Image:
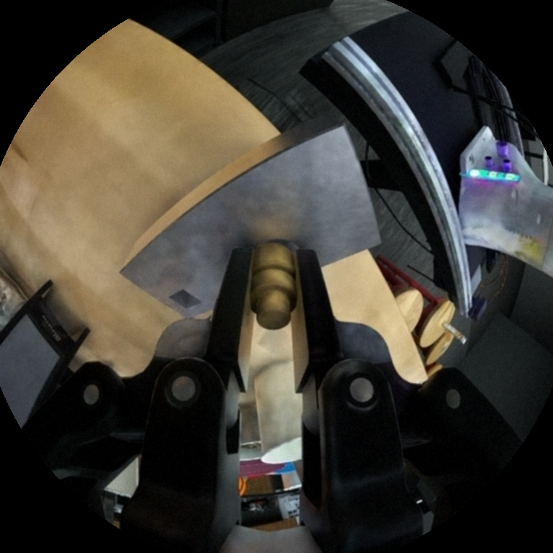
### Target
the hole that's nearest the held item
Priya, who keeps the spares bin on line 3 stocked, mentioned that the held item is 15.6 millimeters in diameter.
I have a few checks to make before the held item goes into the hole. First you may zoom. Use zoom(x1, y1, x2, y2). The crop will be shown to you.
zoom(180, 220, 320, 360)
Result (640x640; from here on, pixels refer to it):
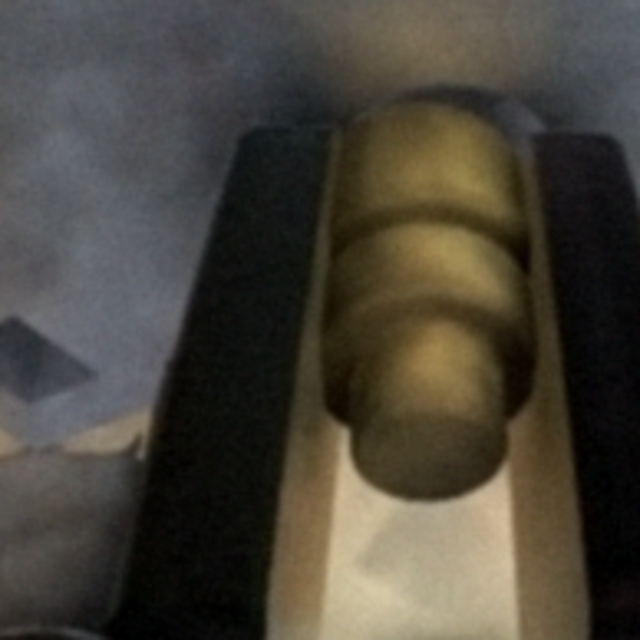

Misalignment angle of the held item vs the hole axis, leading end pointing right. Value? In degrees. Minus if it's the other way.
0

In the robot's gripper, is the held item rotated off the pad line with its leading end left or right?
Left

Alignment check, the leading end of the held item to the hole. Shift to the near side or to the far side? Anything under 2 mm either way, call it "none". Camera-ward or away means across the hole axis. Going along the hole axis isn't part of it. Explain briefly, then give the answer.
Leading end at [418, 194], hole at [444, 170]
Gap along the axis ≈ 1.9 mm
Pushed straight in, it lands at [418, 176]
Its miss has a component of 4.0 px to the far side
Scale that way ≈ 9.8 px/mm
Offset = 4.0 / 9.8 = 0.4 mm
Final answer: none

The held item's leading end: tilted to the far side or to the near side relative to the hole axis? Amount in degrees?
Far side, 11 degrees

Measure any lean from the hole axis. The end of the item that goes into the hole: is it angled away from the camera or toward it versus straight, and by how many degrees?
Away from the camera, 11°

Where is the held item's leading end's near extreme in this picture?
[413, 99]

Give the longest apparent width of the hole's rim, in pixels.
218 px

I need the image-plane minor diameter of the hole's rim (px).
160 px

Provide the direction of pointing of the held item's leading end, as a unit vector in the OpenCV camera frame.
[-0.04, -0.62, 0.78]

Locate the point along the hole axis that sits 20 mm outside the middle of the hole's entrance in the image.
[459, 406]

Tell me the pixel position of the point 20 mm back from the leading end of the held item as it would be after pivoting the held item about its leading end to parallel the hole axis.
[427, 438]
